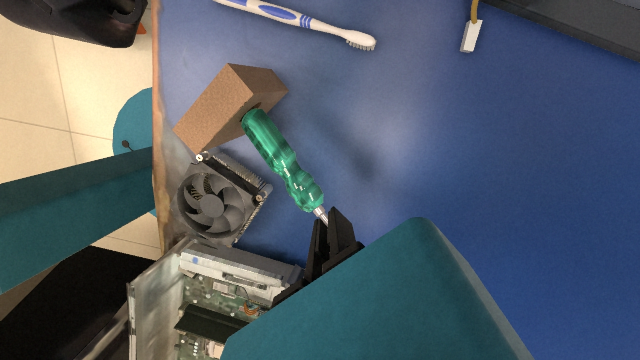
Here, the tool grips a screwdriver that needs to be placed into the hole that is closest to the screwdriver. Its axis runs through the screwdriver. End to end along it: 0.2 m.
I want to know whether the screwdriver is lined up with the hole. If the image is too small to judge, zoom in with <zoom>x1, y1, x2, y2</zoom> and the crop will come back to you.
<zoom>210, 80, 320, 190</zoom>
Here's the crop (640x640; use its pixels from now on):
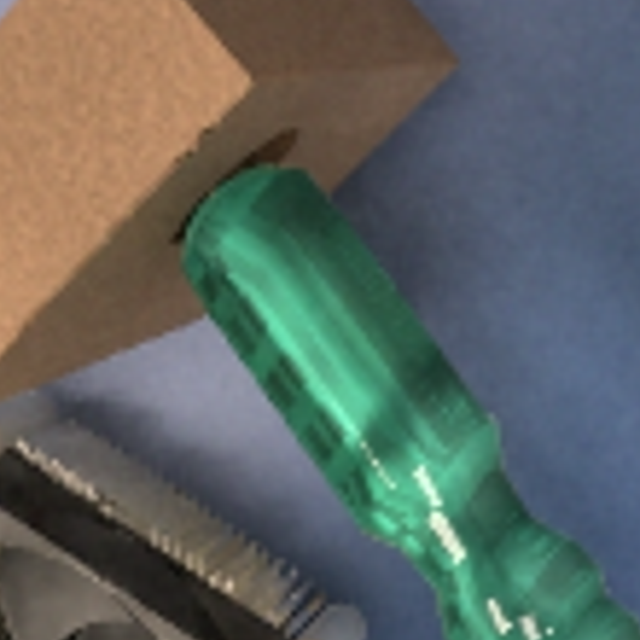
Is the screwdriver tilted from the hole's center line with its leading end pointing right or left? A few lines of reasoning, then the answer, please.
Leading end at (230, 205)
50 mm back along its center line: (432, 472)
If it were straight, that would be at (456, 463)
The difference has a component of 23.1 px left
At about 6.73 px/mm, that's 23.1 / 6.73 = 3.4 mm
Its back end leans asin(3.4 / 50) = 4° that way, so its leading end points right
Final answer: Right
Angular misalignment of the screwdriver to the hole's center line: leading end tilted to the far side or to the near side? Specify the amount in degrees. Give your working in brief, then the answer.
If it were straight, the screwdriver would be seen about 78° from end-on
It's seen about 65° from end-on
Its back end leans 78 - 65 = 13° to the near side, so its leading end points to the far side
Final answer: 13° to the far side
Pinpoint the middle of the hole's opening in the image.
(236, 186)
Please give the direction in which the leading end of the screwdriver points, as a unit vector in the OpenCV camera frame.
[-0.60, -0.79, 0.08]
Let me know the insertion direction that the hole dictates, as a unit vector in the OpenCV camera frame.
[-0.64, -0.75, -0.16]
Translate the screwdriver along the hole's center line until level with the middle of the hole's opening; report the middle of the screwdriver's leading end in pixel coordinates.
(221, 194)
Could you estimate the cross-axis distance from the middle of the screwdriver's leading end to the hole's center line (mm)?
3.2
